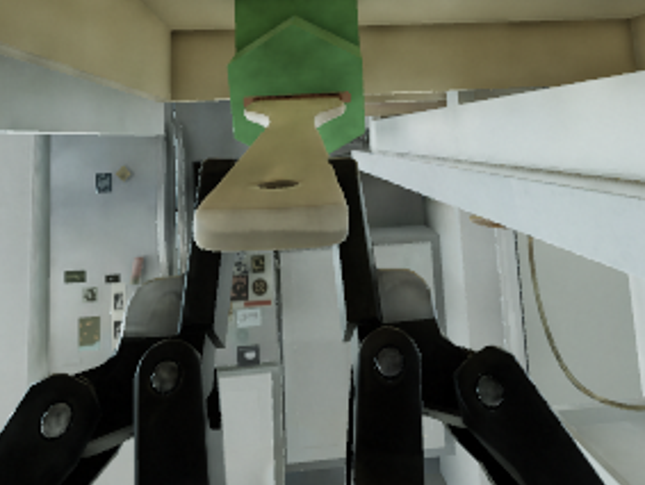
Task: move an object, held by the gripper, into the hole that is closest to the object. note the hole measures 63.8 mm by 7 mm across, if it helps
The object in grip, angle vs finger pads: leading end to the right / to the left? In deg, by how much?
1° right

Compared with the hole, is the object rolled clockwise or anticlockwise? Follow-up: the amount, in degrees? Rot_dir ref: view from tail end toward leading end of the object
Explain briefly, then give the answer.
Across its leading end, its midline runs from (257,103) to (335,99)
Matched to the hole, that would run from (257,104) to (335,99)
So it's rolled about 1° clockwise
Answer: 1° clockwise

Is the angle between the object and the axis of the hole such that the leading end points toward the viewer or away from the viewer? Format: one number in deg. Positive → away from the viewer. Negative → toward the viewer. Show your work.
If it were straight, the object would be seen about 19° from end-on
It's seen about 4° from end-on
Its tail end leans 19 - 4 = 15° toward the viewer, so its leading end points away from the viewer
Answer: 15
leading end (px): (296,101)
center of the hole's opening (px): (297,99)
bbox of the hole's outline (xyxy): [251, 93, 342, 106]
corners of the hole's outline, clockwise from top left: (251,97), (341,93), (342,102), (252,106)
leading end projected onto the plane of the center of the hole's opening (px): (296,99)
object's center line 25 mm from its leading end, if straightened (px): (294,113)
